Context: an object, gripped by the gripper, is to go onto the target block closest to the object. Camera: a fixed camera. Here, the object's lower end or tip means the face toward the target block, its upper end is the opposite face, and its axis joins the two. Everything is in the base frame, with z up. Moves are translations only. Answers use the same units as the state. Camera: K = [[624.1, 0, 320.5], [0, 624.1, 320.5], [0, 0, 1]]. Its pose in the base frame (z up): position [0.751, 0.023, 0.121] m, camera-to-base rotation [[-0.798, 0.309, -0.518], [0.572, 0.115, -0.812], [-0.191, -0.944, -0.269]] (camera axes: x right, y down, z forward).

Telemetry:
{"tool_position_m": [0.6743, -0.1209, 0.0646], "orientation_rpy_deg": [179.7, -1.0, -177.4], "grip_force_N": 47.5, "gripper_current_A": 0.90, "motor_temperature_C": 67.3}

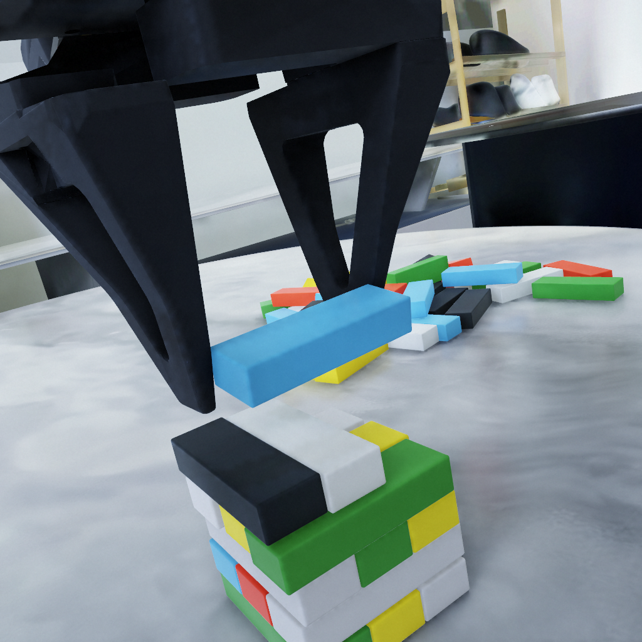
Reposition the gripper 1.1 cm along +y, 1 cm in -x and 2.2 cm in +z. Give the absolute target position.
[0.6643, -0.1099, 0.0866]
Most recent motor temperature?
67.3 C
